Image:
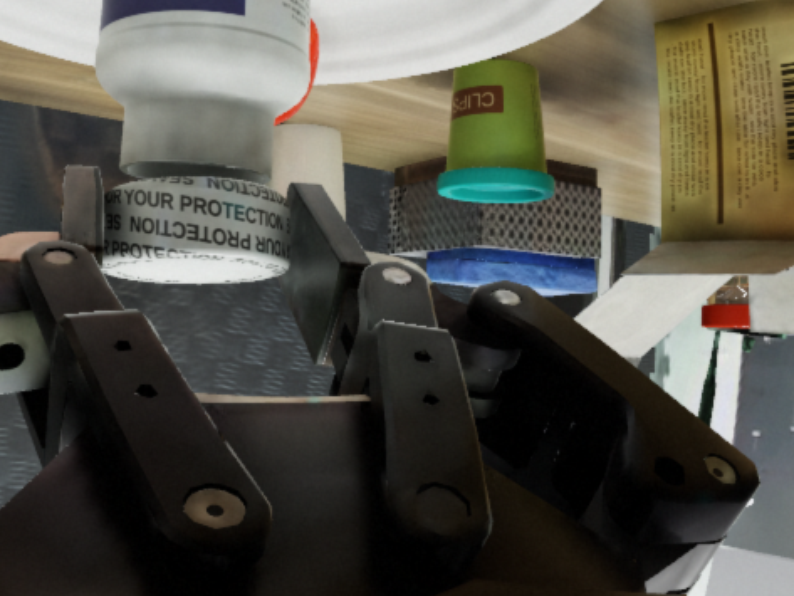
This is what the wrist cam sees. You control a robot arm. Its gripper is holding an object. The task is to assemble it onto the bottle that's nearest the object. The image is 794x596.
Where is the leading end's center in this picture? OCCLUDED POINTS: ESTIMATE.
(193, 198)
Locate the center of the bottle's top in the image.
(195, 175)
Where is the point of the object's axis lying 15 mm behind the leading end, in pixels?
(192, 270)
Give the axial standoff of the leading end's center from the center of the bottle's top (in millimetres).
5.2 mm
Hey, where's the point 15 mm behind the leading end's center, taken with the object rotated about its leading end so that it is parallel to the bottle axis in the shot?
(186, 271)
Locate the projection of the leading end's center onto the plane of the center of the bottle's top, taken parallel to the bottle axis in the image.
(195, 173)
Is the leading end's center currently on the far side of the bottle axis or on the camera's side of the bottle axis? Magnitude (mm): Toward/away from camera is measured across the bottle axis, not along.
Unclear from this view: probably between 7.0 mm to the camera's side and 3.0 mm to the far side. I'd look again from closer, or from another side.
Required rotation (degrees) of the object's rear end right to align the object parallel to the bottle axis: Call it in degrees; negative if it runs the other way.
-4
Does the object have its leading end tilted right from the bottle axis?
No
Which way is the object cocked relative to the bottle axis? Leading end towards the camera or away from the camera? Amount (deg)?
Away, 6 degrees
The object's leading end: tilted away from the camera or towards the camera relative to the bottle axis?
Away
